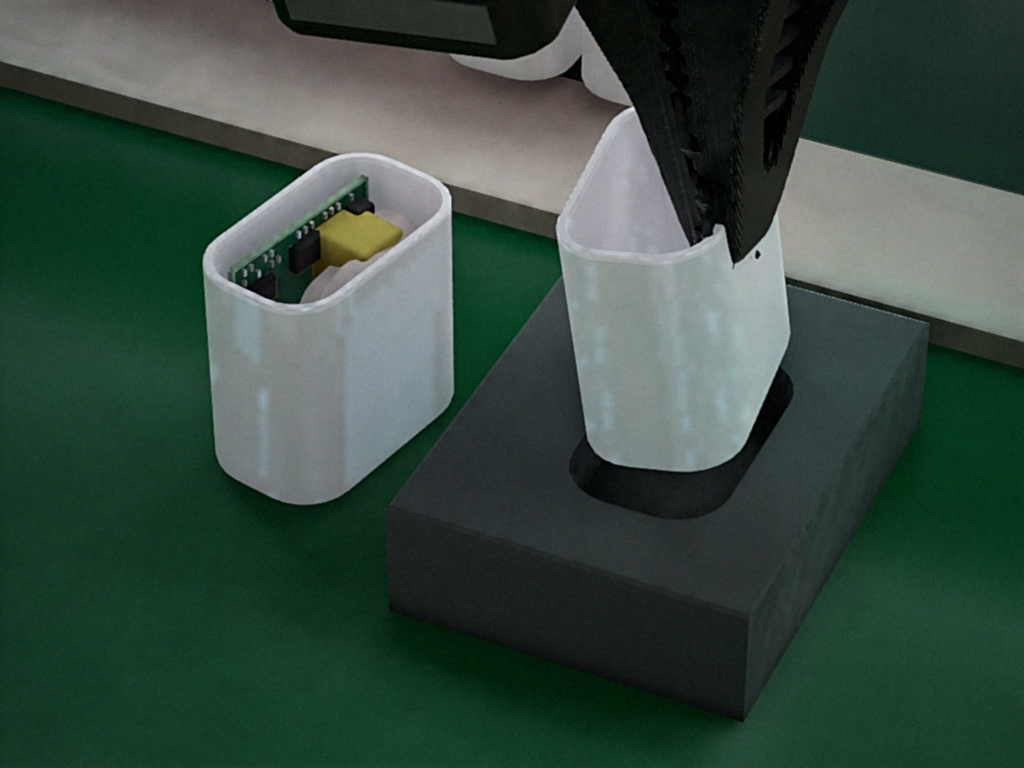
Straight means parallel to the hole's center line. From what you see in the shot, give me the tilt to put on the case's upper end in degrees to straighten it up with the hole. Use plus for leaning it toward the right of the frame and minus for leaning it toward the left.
8°
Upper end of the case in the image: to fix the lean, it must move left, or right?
right
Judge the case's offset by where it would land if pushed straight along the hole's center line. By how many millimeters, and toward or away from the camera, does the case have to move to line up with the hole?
6 mm toward the camera.
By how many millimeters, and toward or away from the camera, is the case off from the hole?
6 mm away from the camera.
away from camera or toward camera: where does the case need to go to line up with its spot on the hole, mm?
toward camera, 6 mm
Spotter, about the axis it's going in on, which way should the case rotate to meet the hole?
Clockwise
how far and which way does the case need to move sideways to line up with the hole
1 mm left
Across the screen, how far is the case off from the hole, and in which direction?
1 mm to the right
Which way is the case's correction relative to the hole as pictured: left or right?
Left
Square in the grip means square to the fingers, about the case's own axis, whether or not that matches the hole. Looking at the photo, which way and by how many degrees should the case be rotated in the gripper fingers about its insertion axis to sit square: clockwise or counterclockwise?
clockwise, 7°
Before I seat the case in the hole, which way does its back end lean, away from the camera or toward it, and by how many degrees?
Away from the camera, by 2 degrees.
